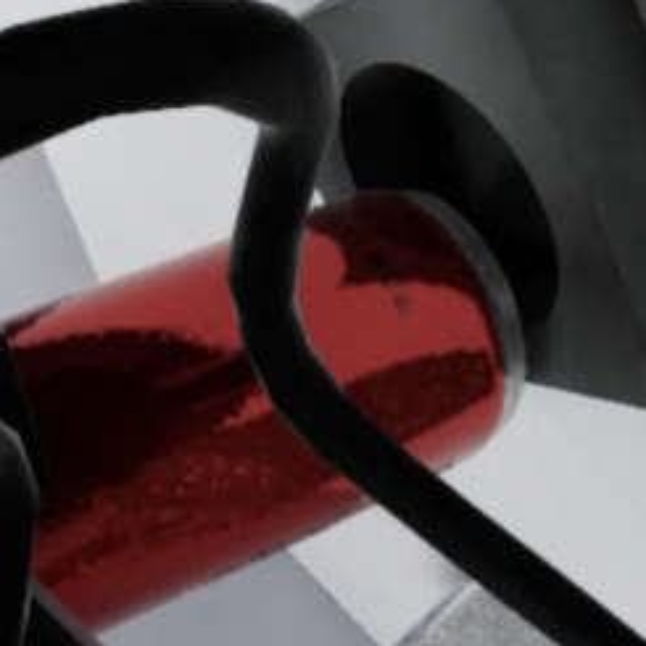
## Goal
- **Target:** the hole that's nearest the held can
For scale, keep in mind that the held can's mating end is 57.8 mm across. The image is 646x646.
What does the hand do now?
Swing the held can's rear end 12° toward the bottom of the picture and 5° further from the camera, pivoting on its leading end. Shift the held can 18.0 mm toward the top of the picture and 13.3 mm nearer to the camera. Then guide it straight in.
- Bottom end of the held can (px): [443, 313]
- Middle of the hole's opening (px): [441, 203]
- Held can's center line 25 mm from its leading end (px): [340, 355]
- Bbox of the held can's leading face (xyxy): [369, 188, 529, 433]
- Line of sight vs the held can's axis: 59°
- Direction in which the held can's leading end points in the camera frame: [0.87, -0.38, 0.31]
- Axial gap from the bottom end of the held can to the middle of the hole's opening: 7.1 mm
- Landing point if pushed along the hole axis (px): [467, 295]
